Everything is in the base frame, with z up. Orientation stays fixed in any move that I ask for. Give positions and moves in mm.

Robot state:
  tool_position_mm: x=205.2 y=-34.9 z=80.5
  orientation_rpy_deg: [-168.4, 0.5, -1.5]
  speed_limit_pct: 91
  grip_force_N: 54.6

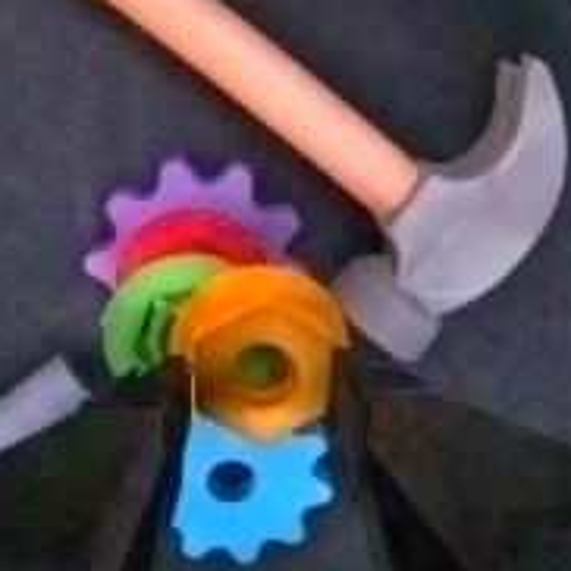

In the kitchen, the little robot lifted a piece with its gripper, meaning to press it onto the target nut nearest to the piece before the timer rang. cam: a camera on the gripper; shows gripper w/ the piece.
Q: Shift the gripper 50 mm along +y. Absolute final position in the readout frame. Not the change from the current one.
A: x=205.2 y=15.1 z=80.5
